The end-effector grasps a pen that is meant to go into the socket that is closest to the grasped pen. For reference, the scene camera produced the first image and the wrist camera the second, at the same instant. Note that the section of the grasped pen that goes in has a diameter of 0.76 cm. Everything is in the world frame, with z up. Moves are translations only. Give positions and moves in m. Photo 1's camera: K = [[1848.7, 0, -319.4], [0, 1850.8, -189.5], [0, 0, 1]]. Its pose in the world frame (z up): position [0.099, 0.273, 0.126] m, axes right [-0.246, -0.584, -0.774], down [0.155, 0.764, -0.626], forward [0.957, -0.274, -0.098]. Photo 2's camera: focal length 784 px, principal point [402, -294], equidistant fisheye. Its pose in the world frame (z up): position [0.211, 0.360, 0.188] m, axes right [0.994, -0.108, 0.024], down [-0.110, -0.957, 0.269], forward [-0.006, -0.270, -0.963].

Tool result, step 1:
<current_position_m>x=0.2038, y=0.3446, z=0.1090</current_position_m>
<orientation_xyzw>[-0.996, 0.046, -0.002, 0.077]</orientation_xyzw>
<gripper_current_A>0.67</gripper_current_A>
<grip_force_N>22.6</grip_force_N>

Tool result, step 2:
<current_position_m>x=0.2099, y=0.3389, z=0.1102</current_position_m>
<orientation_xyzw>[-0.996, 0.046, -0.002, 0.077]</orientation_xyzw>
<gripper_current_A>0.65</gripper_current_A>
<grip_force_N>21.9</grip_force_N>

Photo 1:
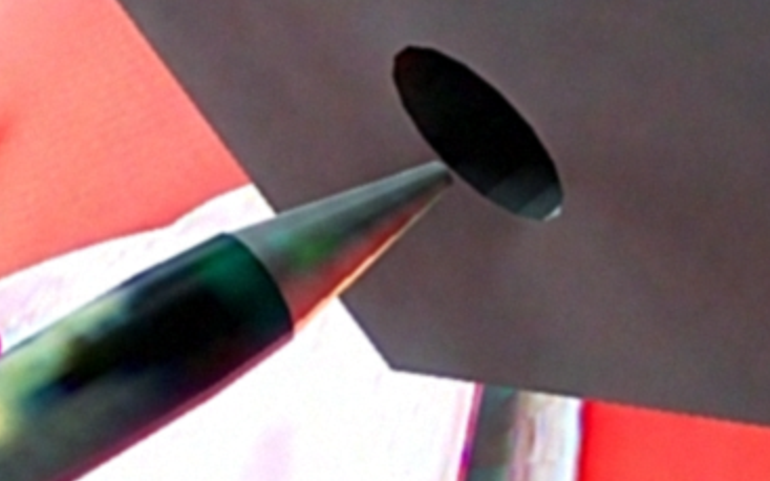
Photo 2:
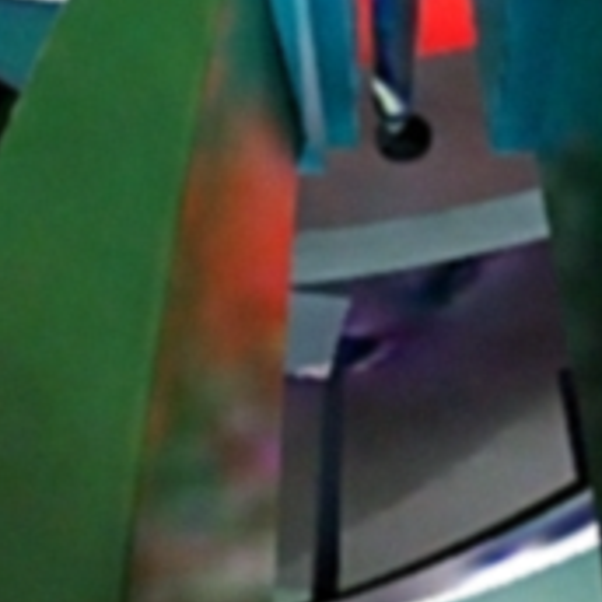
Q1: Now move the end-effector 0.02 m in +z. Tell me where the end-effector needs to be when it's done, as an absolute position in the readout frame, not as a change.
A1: x=0.2099, y=0.3389, z=0.1302

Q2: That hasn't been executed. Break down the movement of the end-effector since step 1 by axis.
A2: x=0.0061, y=-0.0057, z=0.0012

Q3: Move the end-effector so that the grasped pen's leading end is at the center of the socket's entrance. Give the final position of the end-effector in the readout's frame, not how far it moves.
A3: x=0.2115, y=0.3349, z=0.1088
